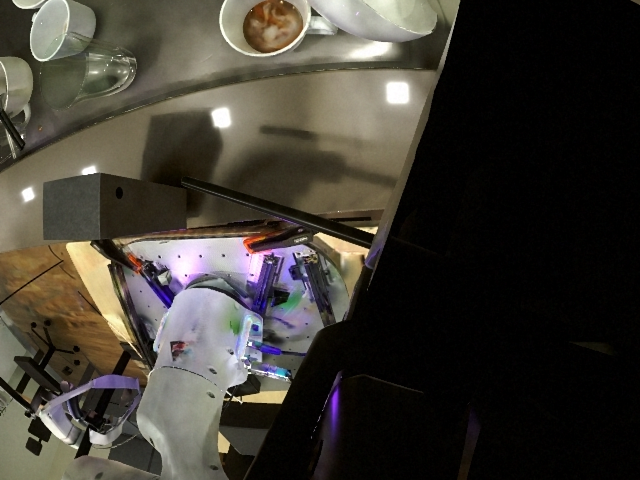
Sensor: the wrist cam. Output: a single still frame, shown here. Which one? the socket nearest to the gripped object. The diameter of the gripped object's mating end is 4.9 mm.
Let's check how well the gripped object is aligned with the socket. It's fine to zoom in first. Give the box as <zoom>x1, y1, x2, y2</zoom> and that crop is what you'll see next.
<zoom>110, 120, 280, 290</zoom>
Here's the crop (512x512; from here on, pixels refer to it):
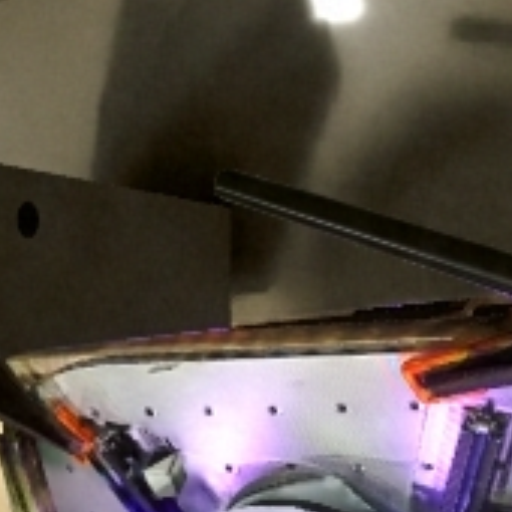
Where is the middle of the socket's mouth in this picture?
(28, 219)
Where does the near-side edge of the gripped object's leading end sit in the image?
(211, 181)
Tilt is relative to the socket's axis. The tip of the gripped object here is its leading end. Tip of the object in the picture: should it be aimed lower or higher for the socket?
lower
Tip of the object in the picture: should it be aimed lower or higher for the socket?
lower
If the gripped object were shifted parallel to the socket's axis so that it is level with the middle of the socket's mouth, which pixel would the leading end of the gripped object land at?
(52, 196)
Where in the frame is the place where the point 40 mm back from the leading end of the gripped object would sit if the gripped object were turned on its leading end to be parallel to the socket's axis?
(488, 169)
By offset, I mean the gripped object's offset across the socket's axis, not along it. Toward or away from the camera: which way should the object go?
Toward the camera
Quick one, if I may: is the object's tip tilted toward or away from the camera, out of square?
Away
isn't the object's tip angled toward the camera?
no
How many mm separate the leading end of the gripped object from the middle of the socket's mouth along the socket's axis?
31.6 mm
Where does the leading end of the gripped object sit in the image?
(220, 181)
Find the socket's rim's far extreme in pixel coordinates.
(38, 218)
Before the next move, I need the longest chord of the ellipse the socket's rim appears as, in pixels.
38 px
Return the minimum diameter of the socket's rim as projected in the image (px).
22 px
